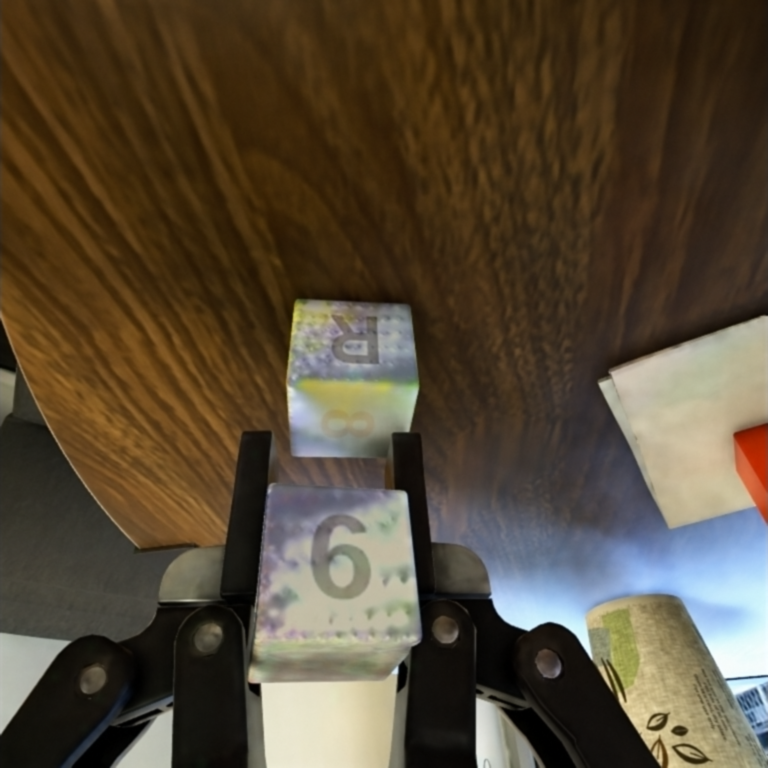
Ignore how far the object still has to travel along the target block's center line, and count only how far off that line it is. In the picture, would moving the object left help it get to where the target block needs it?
No

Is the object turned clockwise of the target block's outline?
Yes.

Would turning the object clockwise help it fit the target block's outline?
No.

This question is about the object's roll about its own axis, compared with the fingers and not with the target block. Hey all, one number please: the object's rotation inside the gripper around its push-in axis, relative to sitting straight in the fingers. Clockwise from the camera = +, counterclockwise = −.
8.7°

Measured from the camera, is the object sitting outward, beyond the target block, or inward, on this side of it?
Outward
